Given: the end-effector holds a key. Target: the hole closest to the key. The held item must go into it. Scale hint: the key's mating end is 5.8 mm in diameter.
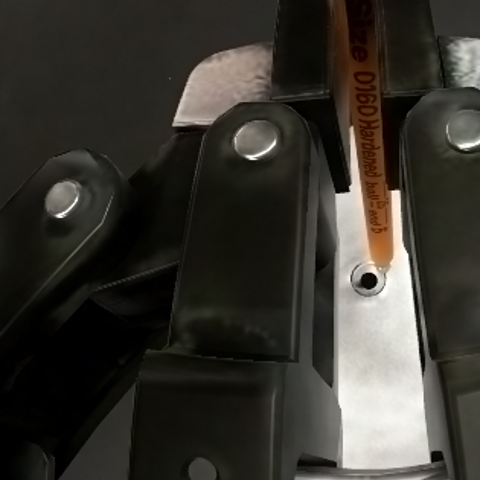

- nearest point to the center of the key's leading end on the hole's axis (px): (367, 273)
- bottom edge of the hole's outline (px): (368, 295)
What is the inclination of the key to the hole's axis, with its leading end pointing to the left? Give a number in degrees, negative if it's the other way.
-2
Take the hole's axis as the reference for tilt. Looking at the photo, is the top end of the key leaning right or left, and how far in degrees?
Left, 2°
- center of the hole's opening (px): (368, 278)
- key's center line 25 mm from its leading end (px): (380, 235)
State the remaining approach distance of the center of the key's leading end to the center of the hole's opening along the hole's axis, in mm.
Unclear when looking along the axis: about 0 to 18 mm. A look from the side would settle it.
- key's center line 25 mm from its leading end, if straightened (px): (383, 257)
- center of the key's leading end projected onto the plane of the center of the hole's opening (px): (383, 273)
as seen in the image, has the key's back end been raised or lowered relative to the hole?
it's been raised.
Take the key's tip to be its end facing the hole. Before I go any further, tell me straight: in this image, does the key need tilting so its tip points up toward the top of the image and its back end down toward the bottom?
Yes
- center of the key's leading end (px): (383, 268)
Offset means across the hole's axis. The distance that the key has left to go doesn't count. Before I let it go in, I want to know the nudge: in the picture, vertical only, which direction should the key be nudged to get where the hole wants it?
Down
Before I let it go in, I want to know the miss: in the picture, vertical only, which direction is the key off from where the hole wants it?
Up
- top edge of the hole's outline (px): (368, 262)
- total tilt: 16 deg
